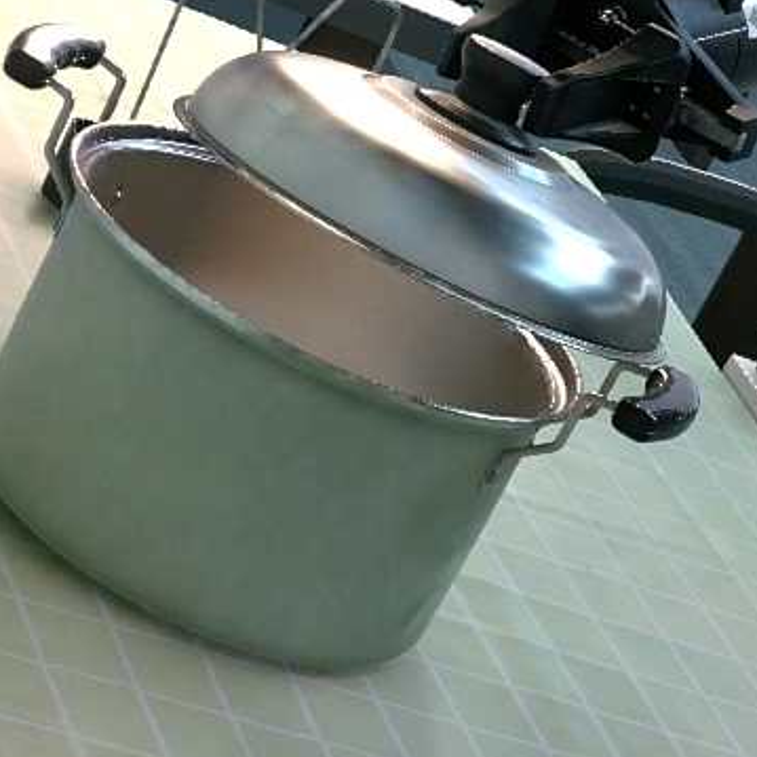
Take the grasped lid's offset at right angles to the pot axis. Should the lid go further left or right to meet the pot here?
left
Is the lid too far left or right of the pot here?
right
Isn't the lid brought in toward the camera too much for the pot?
Yes
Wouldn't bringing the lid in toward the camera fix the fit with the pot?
No
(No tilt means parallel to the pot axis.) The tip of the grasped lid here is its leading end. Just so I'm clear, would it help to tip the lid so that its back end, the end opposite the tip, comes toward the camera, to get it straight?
Yes
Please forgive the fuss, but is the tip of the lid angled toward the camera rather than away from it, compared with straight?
Yes
